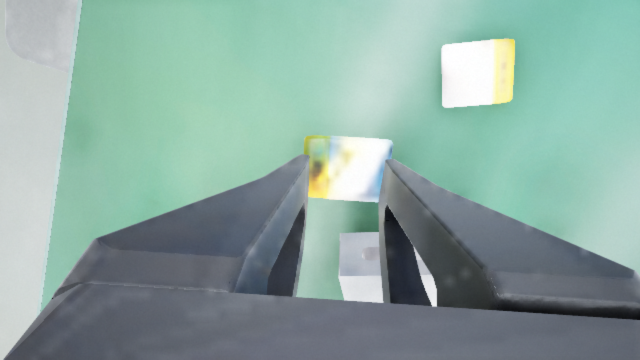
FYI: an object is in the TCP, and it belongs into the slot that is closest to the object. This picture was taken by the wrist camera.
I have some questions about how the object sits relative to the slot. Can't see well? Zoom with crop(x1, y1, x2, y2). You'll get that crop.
crop(210, 80, 490, 360)
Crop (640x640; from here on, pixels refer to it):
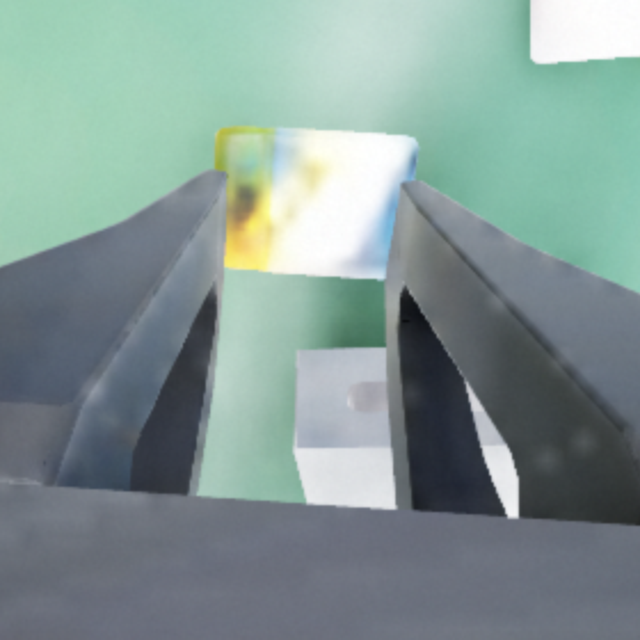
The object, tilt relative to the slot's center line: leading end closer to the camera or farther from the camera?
Closer
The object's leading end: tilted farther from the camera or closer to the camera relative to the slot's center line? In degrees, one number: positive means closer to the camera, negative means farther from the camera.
11
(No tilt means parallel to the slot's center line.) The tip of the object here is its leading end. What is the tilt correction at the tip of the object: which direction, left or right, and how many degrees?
Right, 10°
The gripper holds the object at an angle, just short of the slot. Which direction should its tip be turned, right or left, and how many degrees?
Right, 10 degrees
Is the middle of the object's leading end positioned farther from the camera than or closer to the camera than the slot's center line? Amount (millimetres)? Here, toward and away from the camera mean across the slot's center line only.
Farther, 2 mm
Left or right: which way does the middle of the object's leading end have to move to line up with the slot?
Right
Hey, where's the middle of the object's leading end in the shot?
x=304, y=270
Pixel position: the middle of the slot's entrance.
x=430, y=395
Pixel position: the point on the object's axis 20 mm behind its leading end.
x=315, y=146
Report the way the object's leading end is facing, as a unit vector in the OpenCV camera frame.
[-0.03, 0.75, 0.66]
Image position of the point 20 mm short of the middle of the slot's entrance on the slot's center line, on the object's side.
x=429, y=326
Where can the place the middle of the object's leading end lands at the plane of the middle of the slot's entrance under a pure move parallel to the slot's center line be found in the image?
x=326, y=393
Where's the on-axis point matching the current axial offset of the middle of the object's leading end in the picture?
x=428, y=270
